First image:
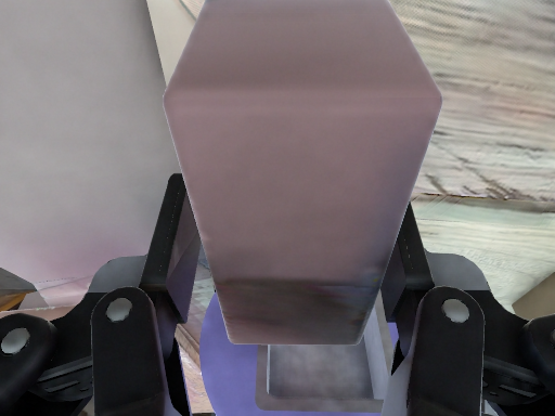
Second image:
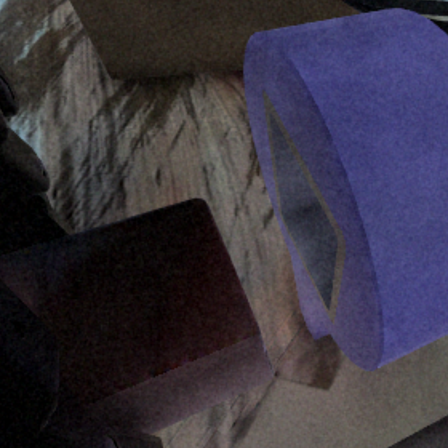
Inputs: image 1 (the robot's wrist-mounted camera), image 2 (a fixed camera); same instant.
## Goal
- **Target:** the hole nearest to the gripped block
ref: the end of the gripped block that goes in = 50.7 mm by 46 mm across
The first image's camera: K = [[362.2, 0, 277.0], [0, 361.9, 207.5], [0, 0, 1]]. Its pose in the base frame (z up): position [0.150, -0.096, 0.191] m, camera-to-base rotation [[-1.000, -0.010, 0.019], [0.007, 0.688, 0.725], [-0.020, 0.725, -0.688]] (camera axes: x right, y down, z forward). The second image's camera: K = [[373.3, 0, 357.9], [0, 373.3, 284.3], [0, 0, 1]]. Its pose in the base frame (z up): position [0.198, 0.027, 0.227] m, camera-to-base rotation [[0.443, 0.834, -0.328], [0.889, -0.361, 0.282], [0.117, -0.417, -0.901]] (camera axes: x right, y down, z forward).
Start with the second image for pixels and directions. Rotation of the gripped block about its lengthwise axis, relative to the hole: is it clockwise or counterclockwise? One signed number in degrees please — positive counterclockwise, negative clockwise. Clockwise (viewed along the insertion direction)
0
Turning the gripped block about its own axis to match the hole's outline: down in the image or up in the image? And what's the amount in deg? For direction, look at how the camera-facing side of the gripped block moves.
0°
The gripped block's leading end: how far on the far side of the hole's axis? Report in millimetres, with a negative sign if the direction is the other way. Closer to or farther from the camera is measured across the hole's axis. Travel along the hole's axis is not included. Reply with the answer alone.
0
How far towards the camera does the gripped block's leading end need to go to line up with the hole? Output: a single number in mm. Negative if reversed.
0
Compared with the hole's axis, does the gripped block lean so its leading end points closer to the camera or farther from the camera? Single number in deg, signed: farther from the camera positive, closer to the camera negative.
1
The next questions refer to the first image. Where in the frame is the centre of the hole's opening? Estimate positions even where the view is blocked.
(324, 332)
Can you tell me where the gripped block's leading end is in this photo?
(292, 283)
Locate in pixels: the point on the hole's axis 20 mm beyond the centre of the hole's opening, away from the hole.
(328, 309)
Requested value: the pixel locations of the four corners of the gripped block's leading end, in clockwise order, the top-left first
(240, 234), (342, 234), (359, 347), (229, 346)
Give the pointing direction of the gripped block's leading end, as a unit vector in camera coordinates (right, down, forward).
[0.01, 0.68, 0.73]
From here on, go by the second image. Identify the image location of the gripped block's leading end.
(245, 296)
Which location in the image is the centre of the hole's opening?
(302, 223)
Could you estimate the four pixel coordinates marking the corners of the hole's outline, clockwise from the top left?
(268, 107), (338, 237), (329, 313), (281, 214)
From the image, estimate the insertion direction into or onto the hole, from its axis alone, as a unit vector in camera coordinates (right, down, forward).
[0.89, -0.36, 0.28]
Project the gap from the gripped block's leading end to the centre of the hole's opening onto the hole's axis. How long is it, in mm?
26 mm
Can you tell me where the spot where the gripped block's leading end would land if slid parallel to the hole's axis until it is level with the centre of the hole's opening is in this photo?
(319, 268)
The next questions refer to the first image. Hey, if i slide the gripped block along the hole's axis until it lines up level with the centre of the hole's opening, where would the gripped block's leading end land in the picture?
(291, 314)
